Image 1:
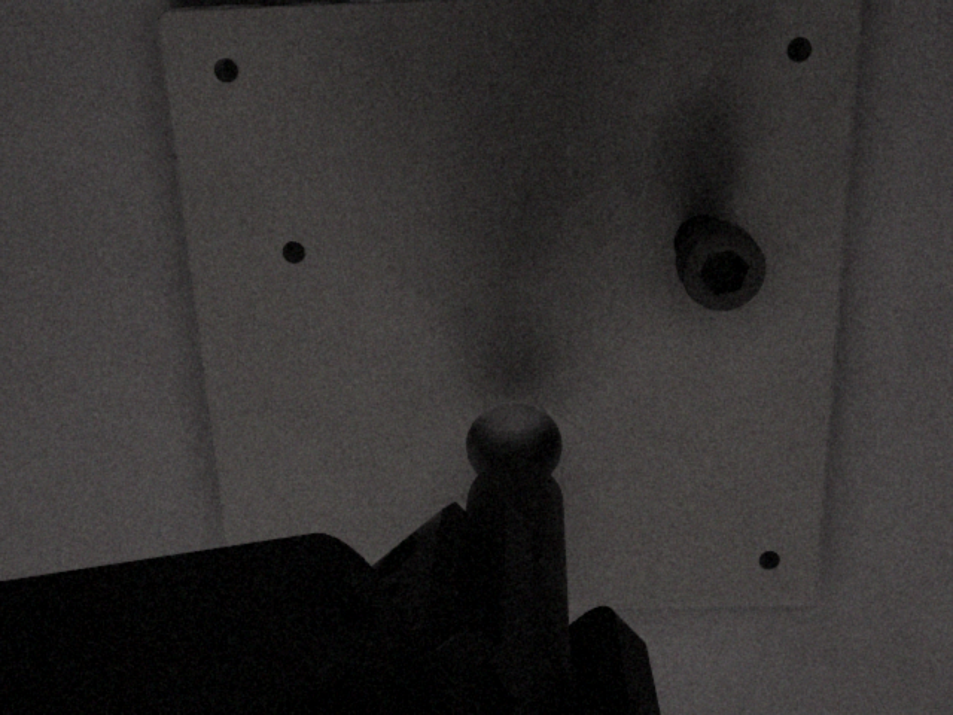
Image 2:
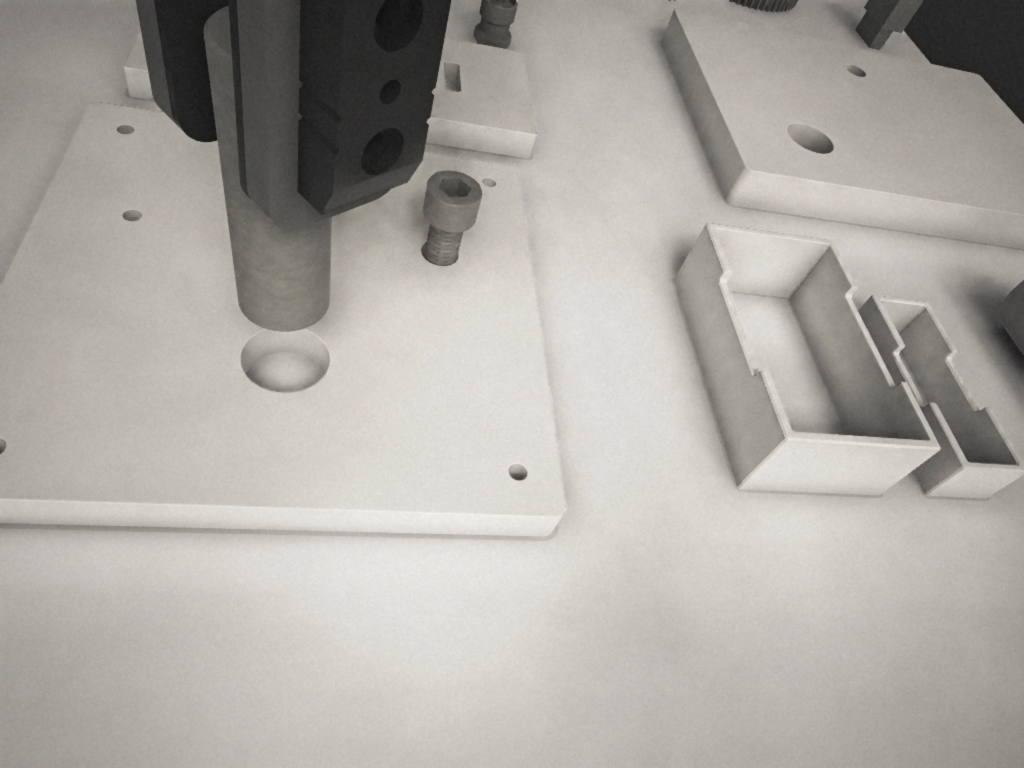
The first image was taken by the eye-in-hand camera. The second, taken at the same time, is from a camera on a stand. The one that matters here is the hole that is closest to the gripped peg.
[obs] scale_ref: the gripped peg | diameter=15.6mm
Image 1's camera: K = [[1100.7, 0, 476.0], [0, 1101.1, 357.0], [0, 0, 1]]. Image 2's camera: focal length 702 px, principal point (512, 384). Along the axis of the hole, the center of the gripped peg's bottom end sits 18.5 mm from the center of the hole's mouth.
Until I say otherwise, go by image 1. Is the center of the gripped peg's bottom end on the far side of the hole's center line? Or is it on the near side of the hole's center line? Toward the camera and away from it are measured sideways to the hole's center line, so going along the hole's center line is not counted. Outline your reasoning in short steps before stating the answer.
Image 1: leading end at (515, 502), hole at (514, 446)
Image 2: leading end at (284, 299), hole at (286, 357)
Let g be the gap along the axis, d the offset away from image 1's camera, and s the offset to the right in image 1
s ≈ 0.3 mm
In image 1 it looks 9.1 mm out along the axis: 0.41 g + 0.91 d = 9.1
In image 2 it looks 10.3 mm out along the axis: 0.62 g - 0.77 d - 0.12 s = 10.3
Solving: g = 18.7 mm, d = 1.6 mm
Answer: Far side
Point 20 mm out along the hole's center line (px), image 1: (513, 497)
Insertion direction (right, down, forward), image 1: [0.04, -0.34, 0.94]
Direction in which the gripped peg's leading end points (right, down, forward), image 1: [0.05, -0.35, 0.93]
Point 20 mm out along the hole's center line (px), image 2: (284, 287)
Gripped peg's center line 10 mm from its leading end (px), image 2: (282, 259)
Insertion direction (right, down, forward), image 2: [-0.23, 0.59, 0.77]
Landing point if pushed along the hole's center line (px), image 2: (286, 363)
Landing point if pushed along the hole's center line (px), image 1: (515, 454)
